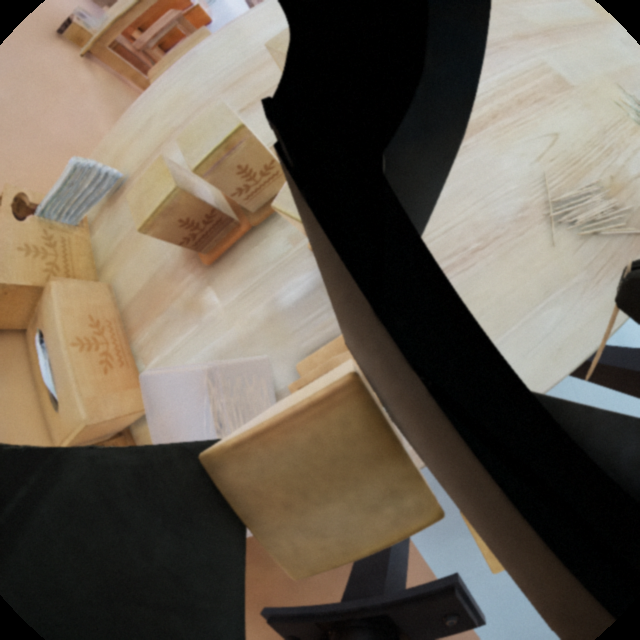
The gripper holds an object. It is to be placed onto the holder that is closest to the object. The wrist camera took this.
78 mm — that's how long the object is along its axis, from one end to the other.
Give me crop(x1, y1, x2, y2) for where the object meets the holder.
crop(160, 290, 460, 590)
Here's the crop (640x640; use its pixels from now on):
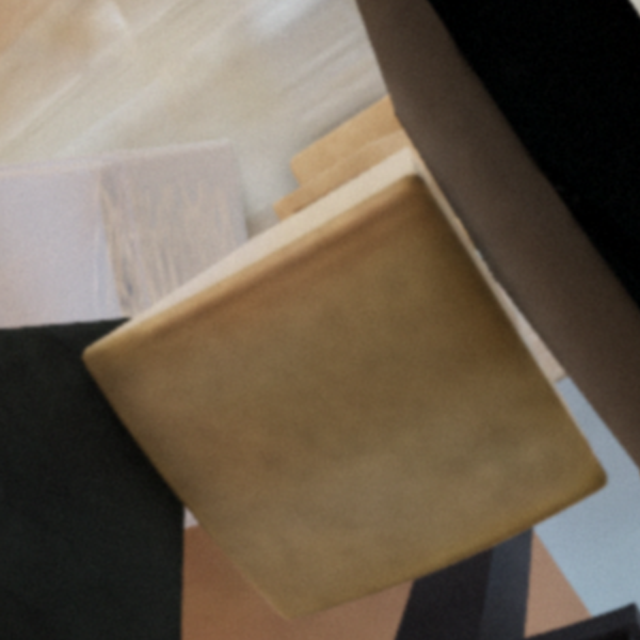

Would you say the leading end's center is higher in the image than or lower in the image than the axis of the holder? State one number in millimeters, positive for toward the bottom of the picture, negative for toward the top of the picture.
7.3

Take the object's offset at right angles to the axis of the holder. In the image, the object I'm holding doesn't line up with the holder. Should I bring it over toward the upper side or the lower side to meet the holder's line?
upper

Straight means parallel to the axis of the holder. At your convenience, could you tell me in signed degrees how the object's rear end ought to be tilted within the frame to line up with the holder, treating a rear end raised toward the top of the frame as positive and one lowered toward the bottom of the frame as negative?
-4.7°

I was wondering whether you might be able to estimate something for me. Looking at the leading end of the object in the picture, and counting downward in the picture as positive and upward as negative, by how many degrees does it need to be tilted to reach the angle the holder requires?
-4.7°

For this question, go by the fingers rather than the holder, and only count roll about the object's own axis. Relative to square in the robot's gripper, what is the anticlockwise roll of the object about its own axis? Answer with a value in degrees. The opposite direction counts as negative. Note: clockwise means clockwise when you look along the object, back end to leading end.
-0.1
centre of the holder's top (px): (352, 229)
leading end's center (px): (378, 274)
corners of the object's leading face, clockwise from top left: (248, 240), (409, 143), (508, 302), (347, 392)
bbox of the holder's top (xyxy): [268, 140, 442, 310]
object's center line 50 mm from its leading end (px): (363, 353)
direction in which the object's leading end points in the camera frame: [0.10, 0.10, 0.99]
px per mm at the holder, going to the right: 4.0
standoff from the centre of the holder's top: 11.1 mm
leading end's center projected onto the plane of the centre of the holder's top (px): (389, 260)
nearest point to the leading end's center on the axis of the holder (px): (338, 240)
